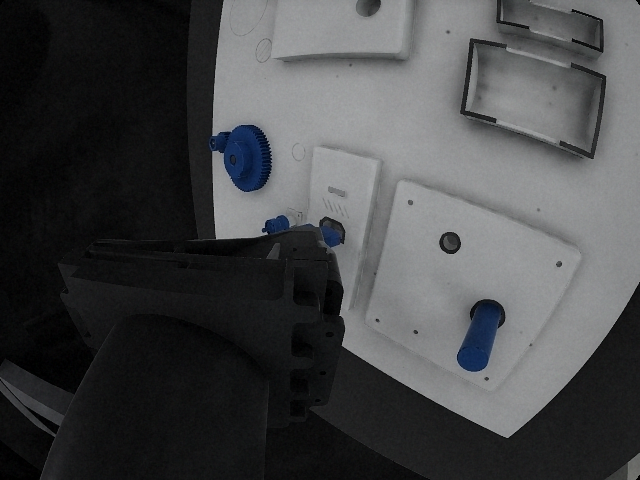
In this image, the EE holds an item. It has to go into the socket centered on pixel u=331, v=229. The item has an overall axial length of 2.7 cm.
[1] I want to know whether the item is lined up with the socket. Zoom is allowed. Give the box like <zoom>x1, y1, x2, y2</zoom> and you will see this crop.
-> <zoom>300, 190, 400, 290</zoom>
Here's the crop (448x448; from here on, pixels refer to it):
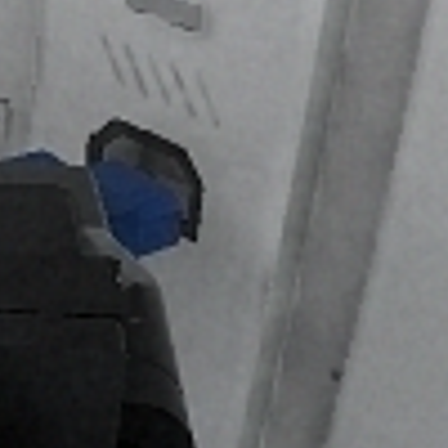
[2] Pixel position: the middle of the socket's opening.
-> [143, 175]
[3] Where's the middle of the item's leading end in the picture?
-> [141, 198]
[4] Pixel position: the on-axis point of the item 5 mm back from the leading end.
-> [115, 205]
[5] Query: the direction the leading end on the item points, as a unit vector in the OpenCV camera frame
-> [0.76, -0.24, 0.60]
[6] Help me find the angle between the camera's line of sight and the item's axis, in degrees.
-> 50.5°
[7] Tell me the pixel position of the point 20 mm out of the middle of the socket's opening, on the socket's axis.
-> [59, 211]
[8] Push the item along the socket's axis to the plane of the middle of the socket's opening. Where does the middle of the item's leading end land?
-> [193, 174]
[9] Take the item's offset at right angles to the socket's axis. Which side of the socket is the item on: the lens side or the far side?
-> the lens side
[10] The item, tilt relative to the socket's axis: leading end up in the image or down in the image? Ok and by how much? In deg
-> Down, 5.8°
